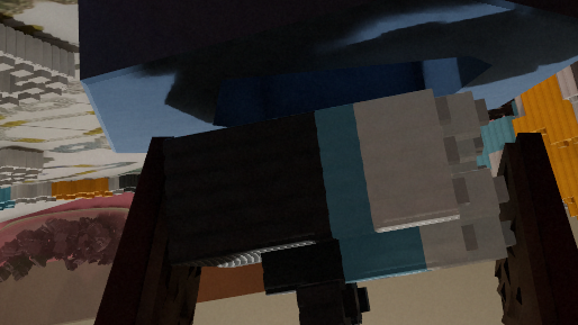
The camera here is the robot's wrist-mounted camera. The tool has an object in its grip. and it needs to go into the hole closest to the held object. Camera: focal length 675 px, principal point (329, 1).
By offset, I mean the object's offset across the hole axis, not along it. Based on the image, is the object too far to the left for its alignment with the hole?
Yes
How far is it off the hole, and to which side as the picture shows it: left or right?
1.8 mm to the left
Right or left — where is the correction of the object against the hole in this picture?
Right
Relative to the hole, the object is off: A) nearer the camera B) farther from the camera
A
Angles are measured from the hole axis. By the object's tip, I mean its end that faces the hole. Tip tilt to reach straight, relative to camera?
2° toward the camera.
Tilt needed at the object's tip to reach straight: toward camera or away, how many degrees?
Toward, 2°
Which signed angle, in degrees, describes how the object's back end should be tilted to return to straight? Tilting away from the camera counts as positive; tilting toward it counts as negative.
+2°
